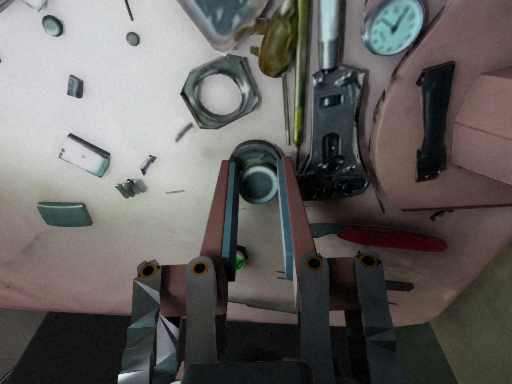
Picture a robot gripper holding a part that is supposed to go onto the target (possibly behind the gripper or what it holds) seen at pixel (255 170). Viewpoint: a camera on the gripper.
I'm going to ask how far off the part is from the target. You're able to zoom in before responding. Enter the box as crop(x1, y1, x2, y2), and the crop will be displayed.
crop(200, 120, 320, 240)
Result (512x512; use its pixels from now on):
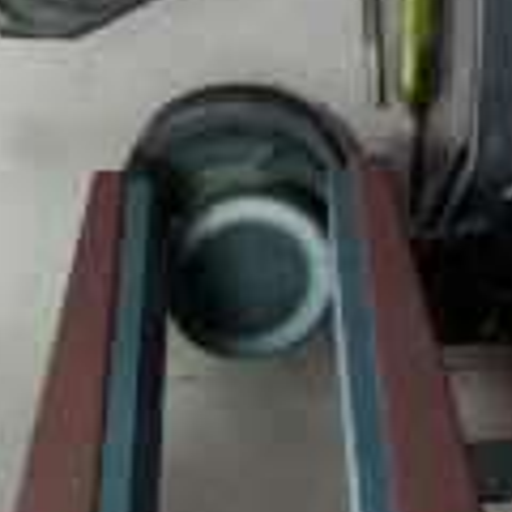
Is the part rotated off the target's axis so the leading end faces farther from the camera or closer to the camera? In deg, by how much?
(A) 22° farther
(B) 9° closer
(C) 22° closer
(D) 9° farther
A
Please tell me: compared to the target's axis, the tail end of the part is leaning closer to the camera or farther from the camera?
closer
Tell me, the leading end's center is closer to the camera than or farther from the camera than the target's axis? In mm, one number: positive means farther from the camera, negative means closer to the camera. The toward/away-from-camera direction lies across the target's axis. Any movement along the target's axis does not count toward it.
4.8
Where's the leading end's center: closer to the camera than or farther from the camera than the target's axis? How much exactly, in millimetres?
farther, 4.8 mm
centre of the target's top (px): (237, 213)
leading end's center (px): (249, 272)
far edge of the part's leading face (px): (247, 357)
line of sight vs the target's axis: 34°
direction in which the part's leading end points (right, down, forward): [0.02, -0.29, 0.96]
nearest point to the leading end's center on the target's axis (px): (236, 242)
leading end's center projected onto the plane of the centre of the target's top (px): (249, 242)
